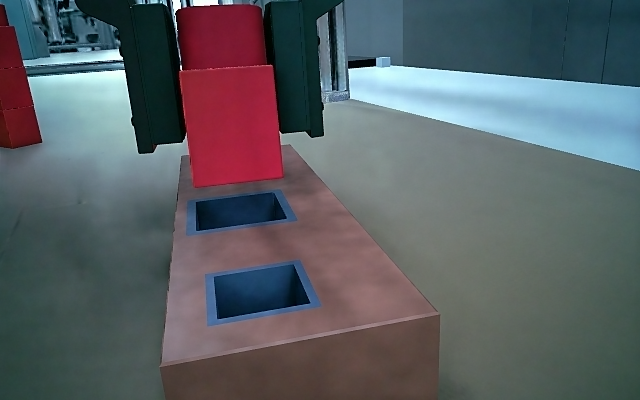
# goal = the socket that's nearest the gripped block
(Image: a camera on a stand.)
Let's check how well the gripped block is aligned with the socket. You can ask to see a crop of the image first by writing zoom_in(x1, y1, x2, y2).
zoom_in(90, 0, 410, 320)
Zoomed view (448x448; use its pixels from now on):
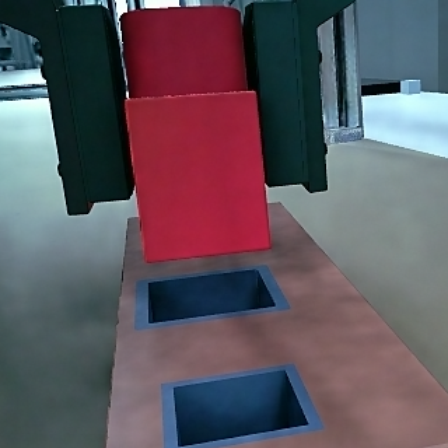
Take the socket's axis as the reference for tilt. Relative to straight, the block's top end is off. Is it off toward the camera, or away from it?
away
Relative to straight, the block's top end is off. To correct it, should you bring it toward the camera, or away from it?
toward
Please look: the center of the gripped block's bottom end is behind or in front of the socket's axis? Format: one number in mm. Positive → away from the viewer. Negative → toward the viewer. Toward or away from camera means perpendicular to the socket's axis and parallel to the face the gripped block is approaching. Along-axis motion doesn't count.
0
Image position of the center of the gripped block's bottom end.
[205, 248]
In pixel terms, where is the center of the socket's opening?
[208, 293]
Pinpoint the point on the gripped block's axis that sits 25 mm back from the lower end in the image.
[195, 153]
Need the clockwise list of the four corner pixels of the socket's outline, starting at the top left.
[147, 282], [257, 269], [276, 306], [148, 323]
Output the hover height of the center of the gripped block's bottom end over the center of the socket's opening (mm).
13
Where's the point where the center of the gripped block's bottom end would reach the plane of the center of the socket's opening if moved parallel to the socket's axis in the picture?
[210, 293]
